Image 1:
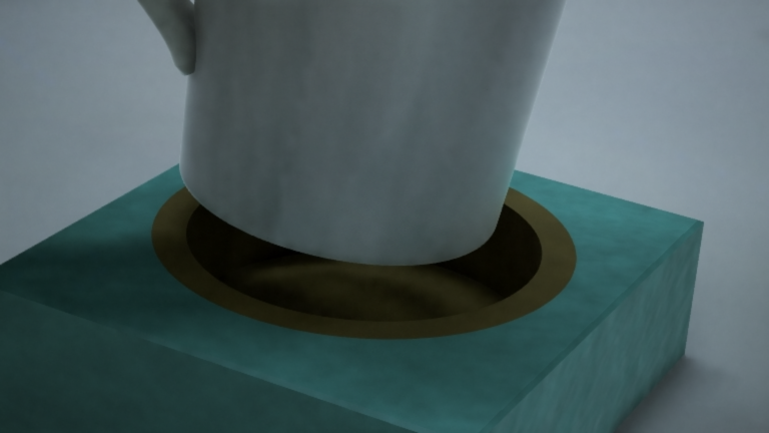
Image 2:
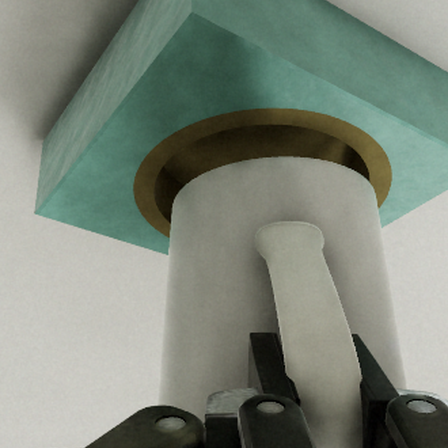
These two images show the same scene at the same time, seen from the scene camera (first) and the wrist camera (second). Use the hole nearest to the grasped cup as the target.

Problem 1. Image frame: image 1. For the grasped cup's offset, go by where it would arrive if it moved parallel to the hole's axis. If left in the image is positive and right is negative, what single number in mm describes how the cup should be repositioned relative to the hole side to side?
-6 mm
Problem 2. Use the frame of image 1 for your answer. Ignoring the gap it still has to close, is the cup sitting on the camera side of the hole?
No
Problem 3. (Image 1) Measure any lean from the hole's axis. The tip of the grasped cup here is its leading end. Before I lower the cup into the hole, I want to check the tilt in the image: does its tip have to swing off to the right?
Yes
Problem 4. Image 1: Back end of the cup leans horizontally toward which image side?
Right
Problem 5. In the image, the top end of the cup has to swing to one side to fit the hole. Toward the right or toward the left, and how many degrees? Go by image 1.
Toward the left, 7°
